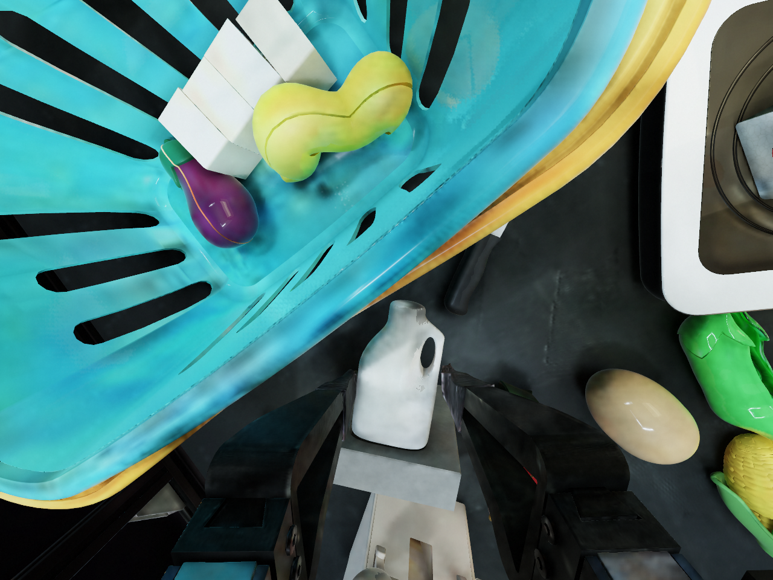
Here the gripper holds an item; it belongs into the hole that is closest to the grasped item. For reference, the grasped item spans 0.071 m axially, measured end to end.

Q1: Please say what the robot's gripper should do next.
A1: Swing the item's back end 3 deg toward the camera, pivoting on its leading end. Shift the item 3.6 mm away from the camera. Then guide it straight in.
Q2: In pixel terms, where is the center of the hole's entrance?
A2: (389, 425)
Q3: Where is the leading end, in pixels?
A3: (390, 428)
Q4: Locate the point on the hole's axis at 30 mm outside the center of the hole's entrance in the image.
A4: (395, 378)
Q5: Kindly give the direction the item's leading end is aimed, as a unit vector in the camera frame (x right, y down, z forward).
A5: [-0.13, 0.98, 0.18]
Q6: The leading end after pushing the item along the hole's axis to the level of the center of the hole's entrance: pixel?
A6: (390, 430)
